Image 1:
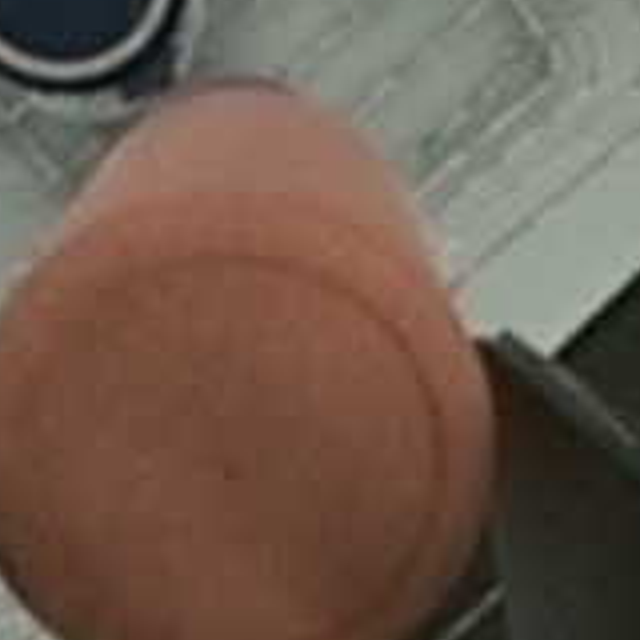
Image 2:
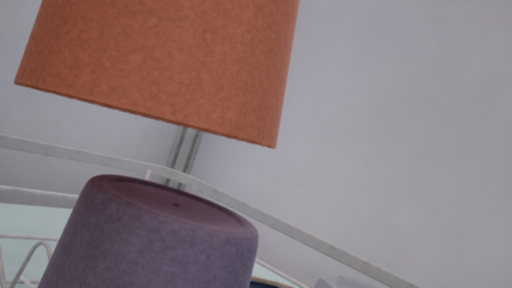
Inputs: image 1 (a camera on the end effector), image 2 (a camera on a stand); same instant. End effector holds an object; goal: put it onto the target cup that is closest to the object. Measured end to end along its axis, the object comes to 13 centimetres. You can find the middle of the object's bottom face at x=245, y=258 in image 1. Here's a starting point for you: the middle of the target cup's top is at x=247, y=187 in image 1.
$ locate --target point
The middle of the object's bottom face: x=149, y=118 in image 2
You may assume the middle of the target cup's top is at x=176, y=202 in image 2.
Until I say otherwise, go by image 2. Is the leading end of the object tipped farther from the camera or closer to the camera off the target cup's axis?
closer
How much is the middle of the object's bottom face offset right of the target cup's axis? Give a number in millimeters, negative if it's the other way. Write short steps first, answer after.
Leading end at x=149, y=118, target cup at x=176, y=202
Gap along the axis ≈ 23.9 mm
Pushed straight on, it lands at x=126, y=185
Its miss has a component of 52.8 px left
Scale that way ≈ 2.99 px/mm
Offset = 52.8 / 2.99 = 17.7 mm
Final answer: -17.7
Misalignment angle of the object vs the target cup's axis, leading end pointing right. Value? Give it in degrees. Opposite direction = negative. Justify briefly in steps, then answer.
Leading end at x=149, y=118
30 mm back along its center line: x=171, y=31
If it were straight, that would be at x=177, y=32
The difference has a component of 7.2 px left
At about 3.05 px/mm, that's 7.2 / 3.05 = 2.4 mm
Its back end leans asin(2.4 / 30) = 5° that way, so its leading end points right
Final answer: 5
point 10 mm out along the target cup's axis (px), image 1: x=249, y=188
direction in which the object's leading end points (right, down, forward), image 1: [0.01, -0.19, 0.98]
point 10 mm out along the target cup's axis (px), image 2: x=186, y=174
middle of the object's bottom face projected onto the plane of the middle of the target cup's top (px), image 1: x=240, y=249
